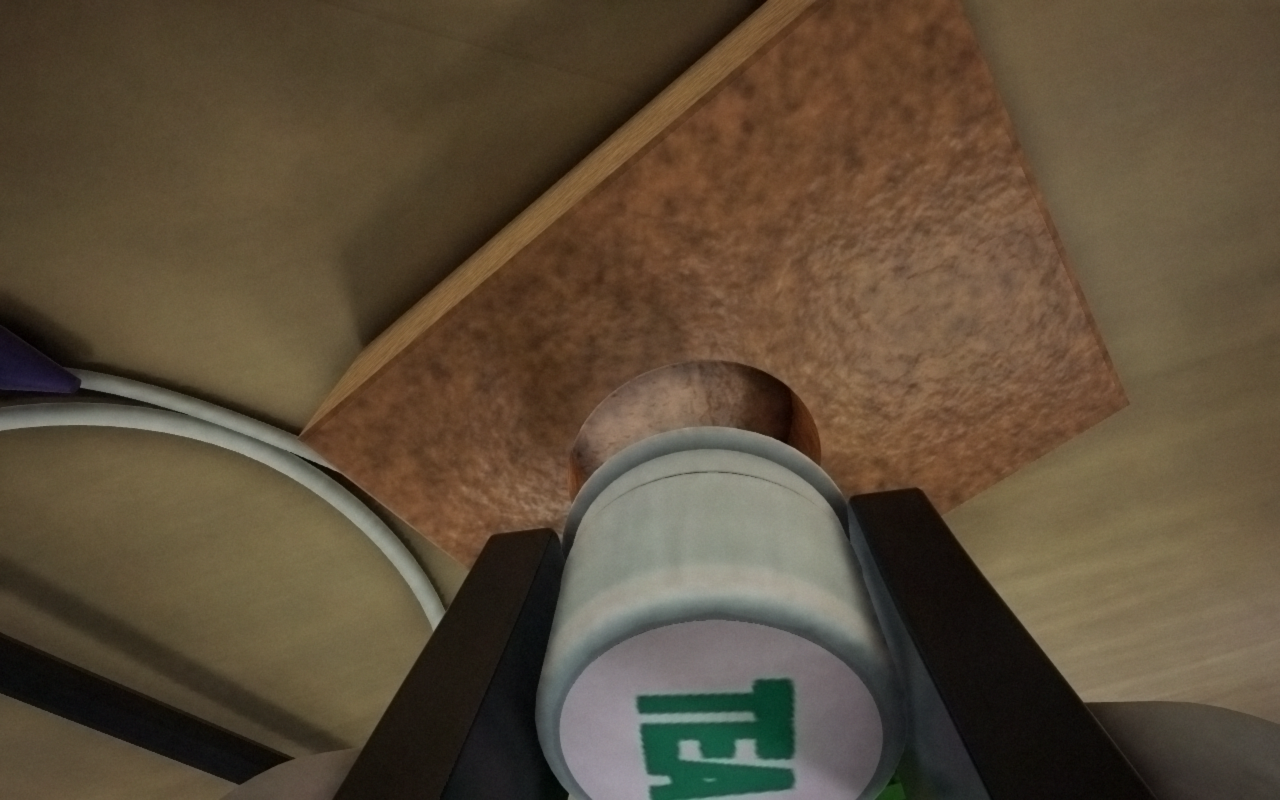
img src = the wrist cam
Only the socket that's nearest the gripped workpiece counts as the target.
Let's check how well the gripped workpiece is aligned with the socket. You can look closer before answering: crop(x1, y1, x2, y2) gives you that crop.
crop(370, 120, 1050, 800)
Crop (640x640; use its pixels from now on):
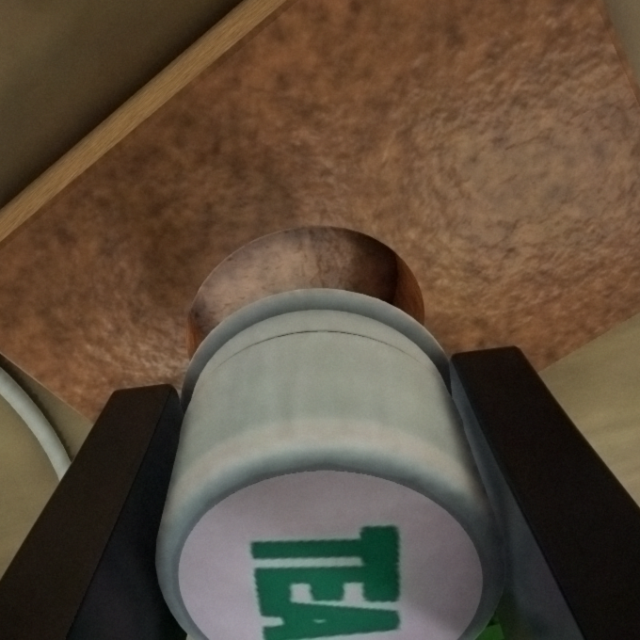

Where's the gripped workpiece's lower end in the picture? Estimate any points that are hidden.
(317, 410)

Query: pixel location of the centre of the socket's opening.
(306, 335)

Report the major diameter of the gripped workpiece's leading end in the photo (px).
276 px

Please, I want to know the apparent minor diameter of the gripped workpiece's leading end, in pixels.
225 px

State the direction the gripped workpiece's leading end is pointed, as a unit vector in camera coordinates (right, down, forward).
[0.06, -0.40, 0.92]

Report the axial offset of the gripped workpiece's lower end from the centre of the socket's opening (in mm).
23.3 mm

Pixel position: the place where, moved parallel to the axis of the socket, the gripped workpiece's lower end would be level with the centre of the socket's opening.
(290, 306)

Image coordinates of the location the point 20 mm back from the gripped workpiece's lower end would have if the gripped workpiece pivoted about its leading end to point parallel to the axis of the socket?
(358, 564)

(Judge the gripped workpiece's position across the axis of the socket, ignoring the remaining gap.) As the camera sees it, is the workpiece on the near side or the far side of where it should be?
the near side

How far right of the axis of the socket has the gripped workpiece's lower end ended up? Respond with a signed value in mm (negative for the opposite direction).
-1.3

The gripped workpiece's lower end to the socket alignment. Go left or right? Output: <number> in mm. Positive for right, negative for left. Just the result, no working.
+1.3

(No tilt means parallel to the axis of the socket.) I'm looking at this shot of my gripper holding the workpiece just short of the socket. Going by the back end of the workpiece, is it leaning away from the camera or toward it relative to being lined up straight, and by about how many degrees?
Toward the camera, 7°

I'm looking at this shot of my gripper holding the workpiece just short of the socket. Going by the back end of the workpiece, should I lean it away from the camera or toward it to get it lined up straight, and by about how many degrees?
Away from the camera, 7°
